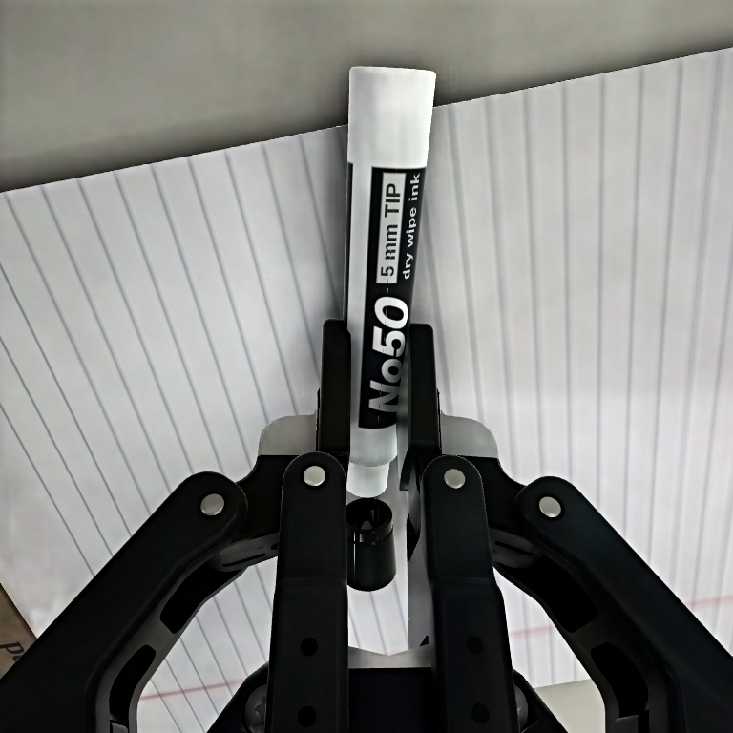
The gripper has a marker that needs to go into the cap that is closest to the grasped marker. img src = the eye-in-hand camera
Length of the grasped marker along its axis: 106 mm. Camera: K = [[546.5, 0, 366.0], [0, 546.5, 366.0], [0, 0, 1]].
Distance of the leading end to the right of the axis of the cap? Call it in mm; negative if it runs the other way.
0.0
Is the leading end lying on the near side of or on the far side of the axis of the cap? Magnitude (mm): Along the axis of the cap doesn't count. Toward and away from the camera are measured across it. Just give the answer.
far side, 0.4 mm
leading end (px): (365, 484)
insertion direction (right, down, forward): [0.02, 0.90, 0.44]
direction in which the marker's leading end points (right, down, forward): [-0.05, 0.89, 0.45]
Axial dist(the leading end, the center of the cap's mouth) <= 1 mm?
no
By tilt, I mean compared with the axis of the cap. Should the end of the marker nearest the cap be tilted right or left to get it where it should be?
right
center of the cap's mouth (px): (366, 514)
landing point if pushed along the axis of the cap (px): (366, 513)
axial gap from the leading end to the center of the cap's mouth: 10.9 mm
